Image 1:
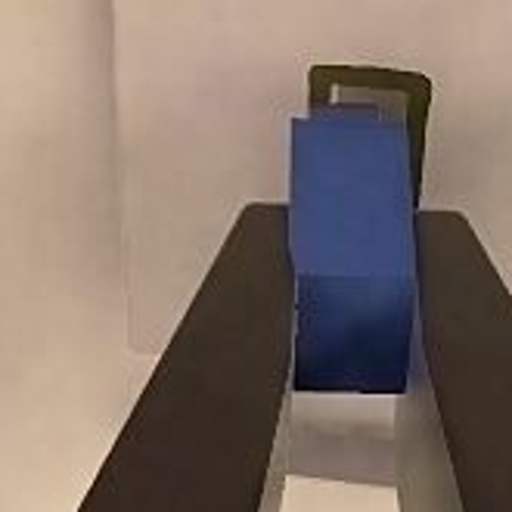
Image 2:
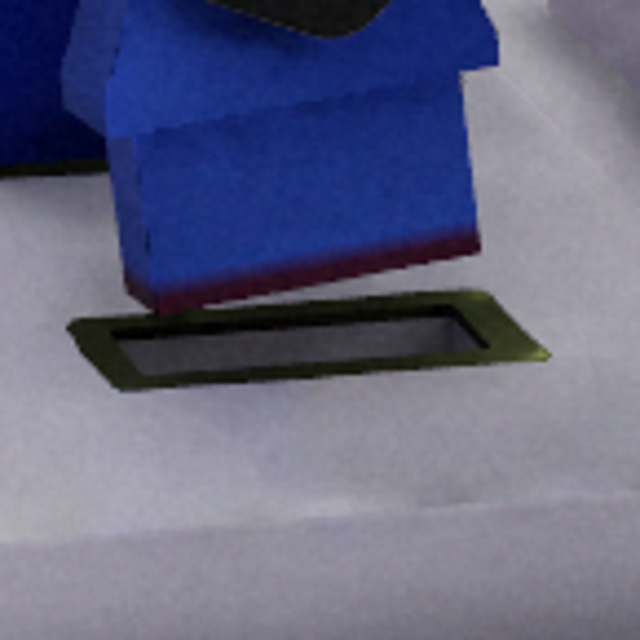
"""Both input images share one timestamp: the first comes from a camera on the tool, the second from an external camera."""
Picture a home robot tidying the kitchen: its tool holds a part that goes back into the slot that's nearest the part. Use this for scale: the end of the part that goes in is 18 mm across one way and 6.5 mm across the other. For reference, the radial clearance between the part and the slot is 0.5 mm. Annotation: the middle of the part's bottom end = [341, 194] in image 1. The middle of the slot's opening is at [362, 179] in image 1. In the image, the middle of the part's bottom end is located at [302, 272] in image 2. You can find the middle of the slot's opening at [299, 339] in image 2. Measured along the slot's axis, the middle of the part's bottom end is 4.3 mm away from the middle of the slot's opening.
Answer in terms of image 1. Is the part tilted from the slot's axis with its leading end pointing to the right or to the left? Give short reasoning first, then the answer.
Leading end at [341, 194]
20 mm back along its center line: [348, 293]
If it were straight, that would be at [314, 315]
The difference has a component of 29.0 px to the right
At about 12.99 px/mm, that's 29.0 / 12.99 = 2.2 mm
Its back end leans asin(2.2 / 20) = 6° that way, so its leading end points to the left
Answer: left
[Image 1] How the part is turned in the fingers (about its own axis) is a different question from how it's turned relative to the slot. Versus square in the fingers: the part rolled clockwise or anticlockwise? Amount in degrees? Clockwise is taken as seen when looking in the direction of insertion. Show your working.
Across its leading end, its midline runs from [307, 194] to [374, 194]
Square in the fingers, that would run from [307, 193] to [374, 195]
So it's rolled about 2° anticlockwise
Answer: anticlockwise, 2°
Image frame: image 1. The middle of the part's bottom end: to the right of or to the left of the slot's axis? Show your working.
Leading end at [341, 194], slot at [362, 179]
Gap along the axis ≈ 4.3 mm
Pushed straight in, it lands at [345, 173]
Its miss has a component of 18.2 px to the left
Scale that way ≈ 10.26 px/mm
Offset = 18.2 / 10.26 = 1.8 mm
Answer: left
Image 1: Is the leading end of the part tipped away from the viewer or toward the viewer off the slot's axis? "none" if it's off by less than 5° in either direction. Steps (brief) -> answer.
Leading end at [341, 194]
20 mm back along its center line: [348, 293]
If it were straight, that would be at [314, 315]
The difference has a component of 25.9 px toward the viewer
At about 10.71 px/mm, that's 25.9 / 10.71 = 2.4 mm
Its back end leans asin(2.4 / 20) = 7° that way, so its leading end points away from the viewer
Answer: away
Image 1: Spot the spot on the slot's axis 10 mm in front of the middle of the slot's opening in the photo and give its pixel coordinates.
[353, 230]
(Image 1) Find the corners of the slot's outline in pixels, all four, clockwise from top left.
[330, 83], [410, 91], [392, 267], [319, 259]
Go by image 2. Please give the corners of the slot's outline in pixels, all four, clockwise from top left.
[105, 329], [453, 303], [495, 349], [140, 376]
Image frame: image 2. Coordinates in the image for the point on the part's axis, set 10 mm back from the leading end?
[279, 88]
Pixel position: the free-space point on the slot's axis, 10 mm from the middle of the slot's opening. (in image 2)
[303, 160]
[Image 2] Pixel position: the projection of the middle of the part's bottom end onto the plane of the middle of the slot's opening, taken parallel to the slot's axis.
[300, 350]
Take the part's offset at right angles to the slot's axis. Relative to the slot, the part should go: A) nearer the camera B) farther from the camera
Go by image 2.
B
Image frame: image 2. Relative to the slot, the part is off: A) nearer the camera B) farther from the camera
A
